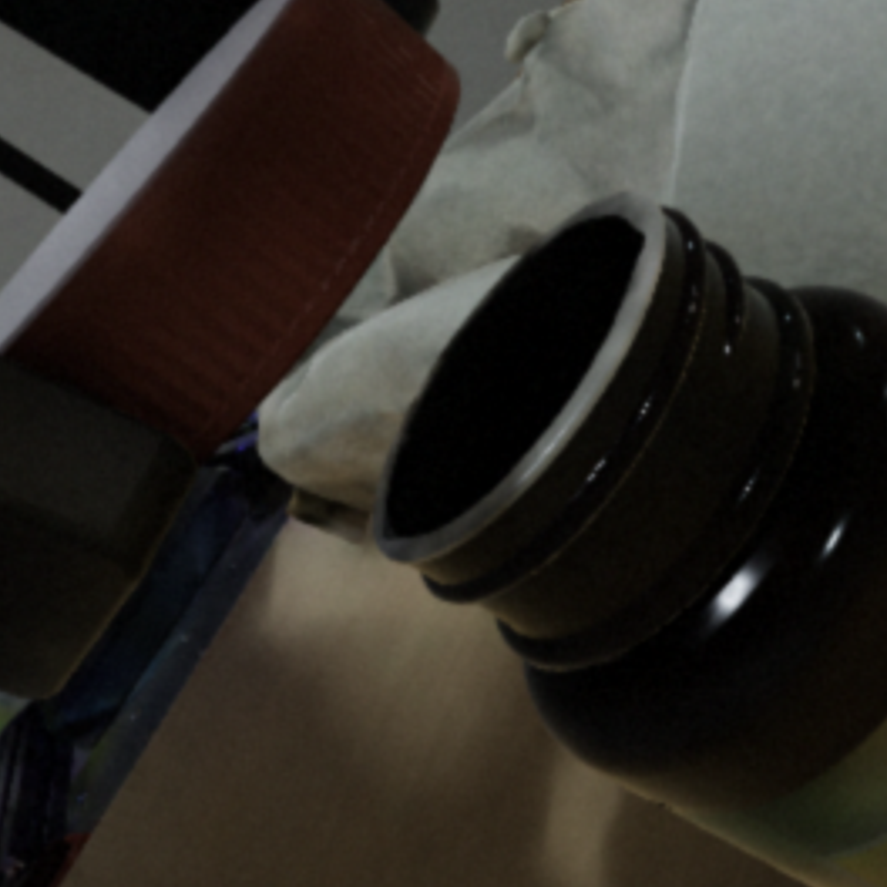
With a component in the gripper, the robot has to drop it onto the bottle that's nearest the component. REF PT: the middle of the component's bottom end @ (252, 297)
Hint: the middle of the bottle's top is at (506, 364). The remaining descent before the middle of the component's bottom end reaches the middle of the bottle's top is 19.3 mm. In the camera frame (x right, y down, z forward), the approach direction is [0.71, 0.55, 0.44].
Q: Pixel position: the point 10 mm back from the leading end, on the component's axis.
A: (119, 199)

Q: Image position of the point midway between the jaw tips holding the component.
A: (285, 314)

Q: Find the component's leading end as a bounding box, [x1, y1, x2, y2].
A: [49, 66, 462, 565]

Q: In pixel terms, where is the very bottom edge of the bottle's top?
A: (374, 549)

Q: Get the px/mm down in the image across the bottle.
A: 12.6

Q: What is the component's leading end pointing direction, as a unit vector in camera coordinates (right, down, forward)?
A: [0.66, 0.58, 0.48]

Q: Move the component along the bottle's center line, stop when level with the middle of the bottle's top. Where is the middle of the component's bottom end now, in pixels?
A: (478, 448)

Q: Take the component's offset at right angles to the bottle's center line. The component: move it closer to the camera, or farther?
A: Farther

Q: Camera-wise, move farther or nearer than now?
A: Farther

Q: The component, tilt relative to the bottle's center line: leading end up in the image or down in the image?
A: Down

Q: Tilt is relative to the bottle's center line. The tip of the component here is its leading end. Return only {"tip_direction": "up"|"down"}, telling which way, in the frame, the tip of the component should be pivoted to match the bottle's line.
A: {"tip_direction": "up"}

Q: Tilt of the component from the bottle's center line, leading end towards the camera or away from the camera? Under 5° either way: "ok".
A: ok

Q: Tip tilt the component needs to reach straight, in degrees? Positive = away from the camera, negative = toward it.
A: -3°
